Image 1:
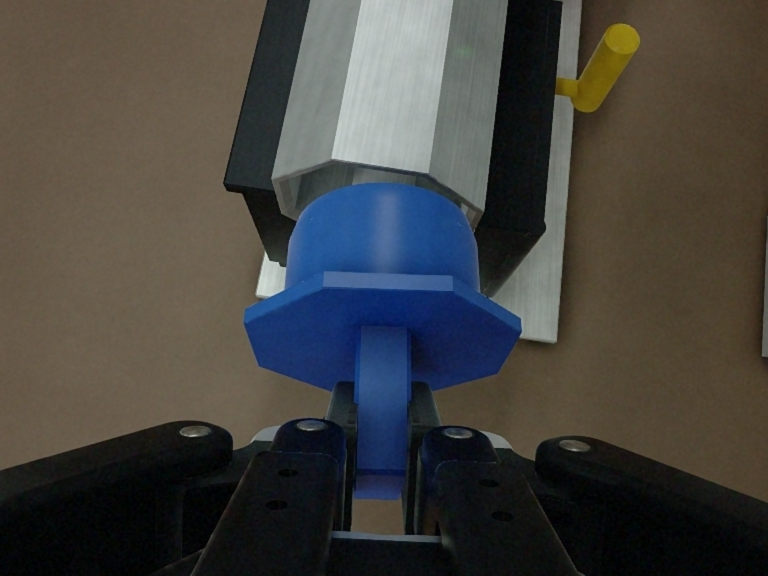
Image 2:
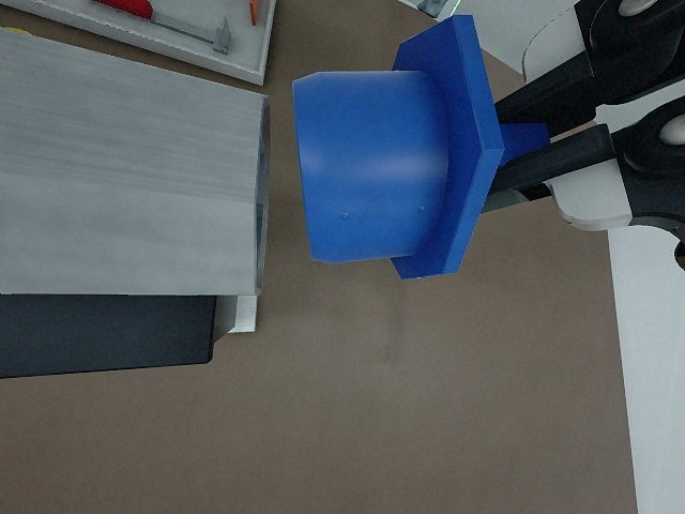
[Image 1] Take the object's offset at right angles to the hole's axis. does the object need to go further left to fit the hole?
yes

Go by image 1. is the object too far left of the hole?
no

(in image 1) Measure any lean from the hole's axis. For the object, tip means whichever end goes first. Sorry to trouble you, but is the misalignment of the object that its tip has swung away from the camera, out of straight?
Yes

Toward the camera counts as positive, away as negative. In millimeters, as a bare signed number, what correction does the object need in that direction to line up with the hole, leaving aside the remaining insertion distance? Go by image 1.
-12.5

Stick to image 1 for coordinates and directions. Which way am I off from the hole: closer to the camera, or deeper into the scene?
Closer to the camera.

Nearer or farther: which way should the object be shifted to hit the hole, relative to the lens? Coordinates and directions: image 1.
Farther

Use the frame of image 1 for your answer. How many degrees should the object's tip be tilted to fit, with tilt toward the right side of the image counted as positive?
7°

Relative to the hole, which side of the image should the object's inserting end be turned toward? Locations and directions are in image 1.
Right

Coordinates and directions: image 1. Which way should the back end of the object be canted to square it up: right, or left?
It should be canted left.
